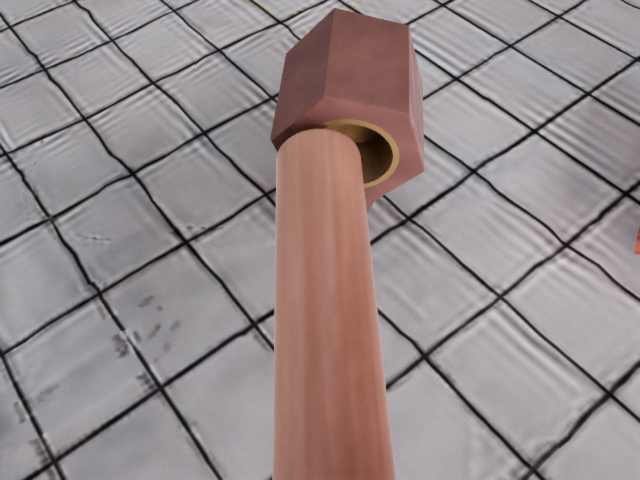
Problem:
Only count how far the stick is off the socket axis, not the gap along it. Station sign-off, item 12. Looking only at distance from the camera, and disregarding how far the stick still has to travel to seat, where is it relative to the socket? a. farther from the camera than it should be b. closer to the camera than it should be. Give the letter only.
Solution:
b
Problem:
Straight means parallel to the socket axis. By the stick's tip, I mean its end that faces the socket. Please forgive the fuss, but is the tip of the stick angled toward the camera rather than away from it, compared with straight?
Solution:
No
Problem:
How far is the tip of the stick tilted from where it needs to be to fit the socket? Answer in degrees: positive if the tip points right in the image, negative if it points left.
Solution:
-6.8°
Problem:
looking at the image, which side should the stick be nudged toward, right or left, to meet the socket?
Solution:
right
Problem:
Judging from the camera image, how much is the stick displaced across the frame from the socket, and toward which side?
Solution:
9.5 mm toward the left
